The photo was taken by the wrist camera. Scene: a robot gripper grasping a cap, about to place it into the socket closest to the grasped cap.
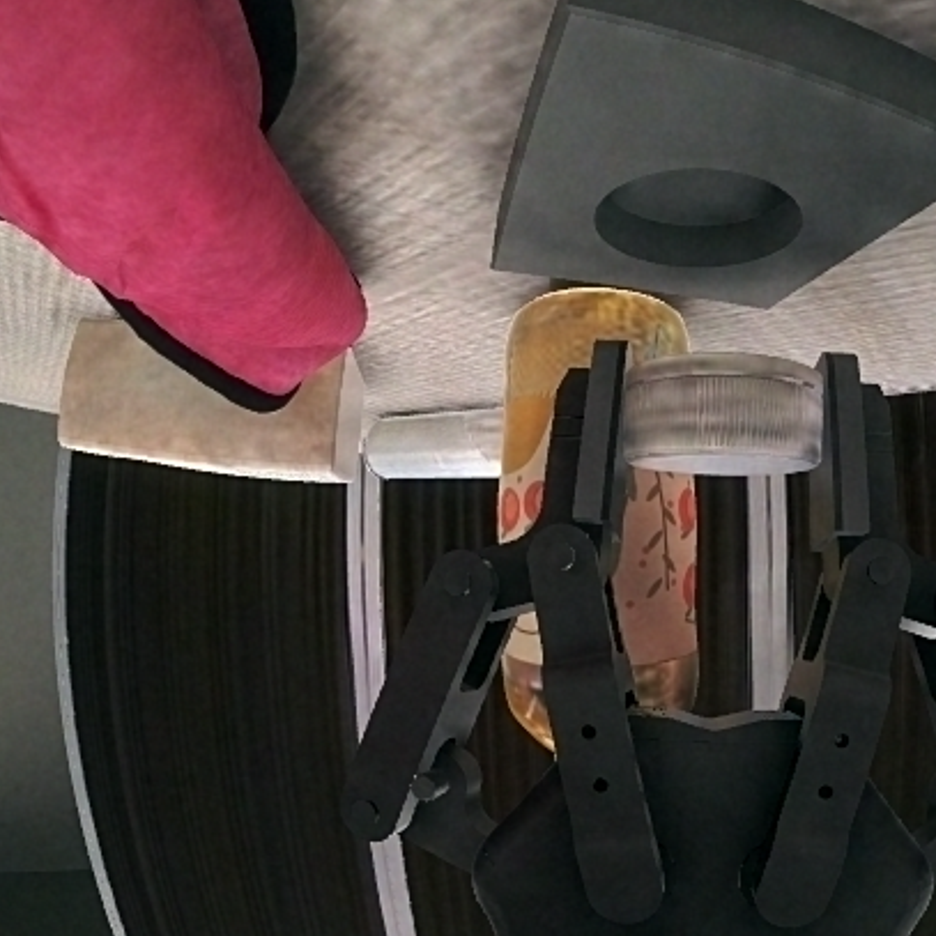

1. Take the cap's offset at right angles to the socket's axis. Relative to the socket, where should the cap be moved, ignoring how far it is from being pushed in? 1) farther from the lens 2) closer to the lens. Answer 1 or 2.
2
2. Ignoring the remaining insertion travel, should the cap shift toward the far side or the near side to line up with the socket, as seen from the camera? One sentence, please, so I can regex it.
It should shift toward the near side.
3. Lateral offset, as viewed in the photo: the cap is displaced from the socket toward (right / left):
Right
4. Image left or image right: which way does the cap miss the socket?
Image right
